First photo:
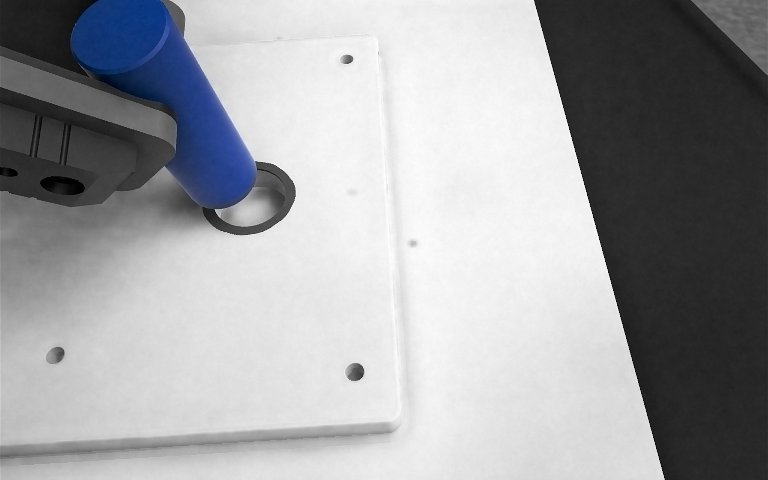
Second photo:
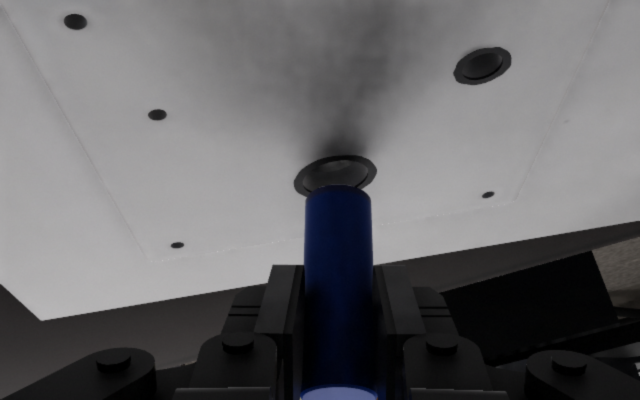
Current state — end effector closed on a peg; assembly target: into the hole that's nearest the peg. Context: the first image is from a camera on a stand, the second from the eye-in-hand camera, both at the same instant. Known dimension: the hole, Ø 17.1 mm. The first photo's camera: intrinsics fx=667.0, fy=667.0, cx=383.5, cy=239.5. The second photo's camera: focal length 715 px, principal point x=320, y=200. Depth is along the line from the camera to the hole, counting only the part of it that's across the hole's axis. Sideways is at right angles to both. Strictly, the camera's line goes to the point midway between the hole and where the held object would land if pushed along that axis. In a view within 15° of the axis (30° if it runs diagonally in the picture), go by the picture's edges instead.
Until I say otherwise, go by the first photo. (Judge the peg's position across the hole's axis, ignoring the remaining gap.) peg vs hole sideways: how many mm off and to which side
4.3 mm, left

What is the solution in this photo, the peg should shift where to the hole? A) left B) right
B

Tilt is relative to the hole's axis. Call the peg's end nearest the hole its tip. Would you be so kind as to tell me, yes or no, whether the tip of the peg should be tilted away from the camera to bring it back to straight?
No

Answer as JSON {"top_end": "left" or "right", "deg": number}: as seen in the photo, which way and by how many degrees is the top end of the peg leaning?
{"top_end": "left", "deg": 7.5}

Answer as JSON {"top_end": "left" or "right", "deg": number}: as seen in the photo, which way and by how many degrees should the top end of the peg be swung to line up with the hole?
{"top_end": "right", "deg": 7.5}
